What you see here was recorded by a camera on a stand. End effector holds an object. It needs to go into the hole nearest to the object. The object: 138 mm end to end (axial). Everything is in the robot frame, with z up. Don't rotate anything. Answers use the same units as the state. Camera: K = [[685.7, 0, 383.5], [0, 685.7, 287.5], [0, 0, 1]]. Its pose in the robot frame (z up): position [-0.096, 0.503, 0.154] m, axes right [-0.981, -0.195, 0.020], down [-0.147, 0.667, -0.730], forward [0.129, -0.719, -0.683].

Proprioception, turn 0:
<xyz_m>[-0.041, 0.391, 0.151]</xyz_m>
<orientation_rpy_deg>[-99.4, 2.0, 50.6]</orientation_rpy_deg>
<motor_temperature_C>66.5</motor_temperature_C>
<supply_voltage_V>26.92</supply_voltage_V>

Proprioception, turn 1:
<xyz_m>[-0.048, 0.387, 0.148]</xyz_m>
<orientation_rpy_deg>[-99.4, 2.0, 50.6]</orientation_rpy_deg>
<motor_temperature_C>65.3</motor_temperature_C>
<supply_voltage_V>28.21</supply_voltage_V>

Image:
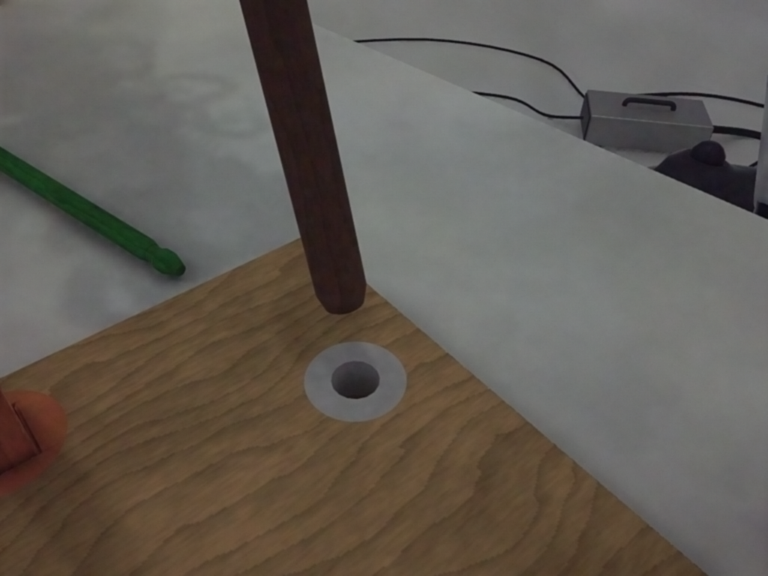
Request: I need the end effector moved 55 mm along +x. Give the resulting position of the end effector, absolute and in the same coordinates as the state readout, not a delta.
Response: [0.007, 0.387, 0.148]

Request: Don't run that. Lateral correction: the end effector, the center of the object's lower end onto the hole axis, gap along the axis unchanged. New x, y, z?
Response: [-0.051, 0.388, 0.148]

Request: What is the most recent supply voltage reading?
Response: 28.21 V
